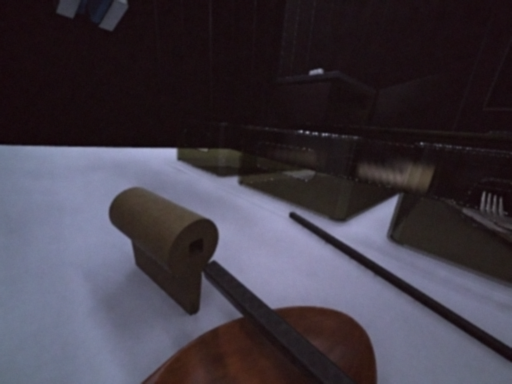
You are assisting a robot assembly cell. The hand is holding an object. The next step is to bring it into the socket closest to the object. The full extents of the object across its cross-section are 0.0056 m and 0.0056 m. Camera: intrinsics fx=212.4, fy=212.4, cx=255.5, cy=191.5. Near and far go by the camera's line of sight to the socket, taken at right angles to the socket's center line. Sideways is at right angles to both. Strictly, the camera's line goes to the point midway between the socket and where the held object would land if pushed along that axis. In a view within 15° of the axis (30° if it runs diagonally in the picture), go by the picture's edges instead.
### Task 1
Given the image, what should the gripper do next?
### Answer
Swing the object's back end 6° toward the top of the picture and 3° to the far side, pivoting on its leading end. Turn it 15° clockwise, as seen from its back end. Shift the object 3.2 mm toward the top of the picture and 3.7 mm to the near side. Then push it straight in.

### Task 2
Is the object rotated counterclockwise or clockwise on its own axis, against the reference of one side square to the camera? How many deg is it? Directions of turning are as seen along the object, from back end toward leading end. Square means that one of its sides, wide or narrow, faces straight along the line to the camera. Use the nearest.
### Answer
Clockwise, 21°

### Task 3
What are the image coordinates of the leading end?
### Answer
(208, 267)

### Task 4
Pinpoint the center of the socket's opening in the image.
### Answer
(196, 248)

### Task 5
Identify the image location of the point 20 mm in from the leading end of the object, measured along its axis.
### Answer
(246, 303)

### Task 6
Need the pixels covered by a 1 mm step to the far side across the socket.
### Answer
1.8

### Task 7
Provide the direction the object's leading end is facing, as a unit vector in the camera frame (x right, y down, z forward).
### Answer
[-0.71, -0.30, 0.63]

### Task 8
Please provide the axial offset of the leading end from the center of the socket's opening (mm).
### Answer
6.7 mm

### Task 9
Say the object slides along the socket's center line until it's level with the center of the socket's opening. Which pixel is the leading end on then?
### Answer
(196, 259)
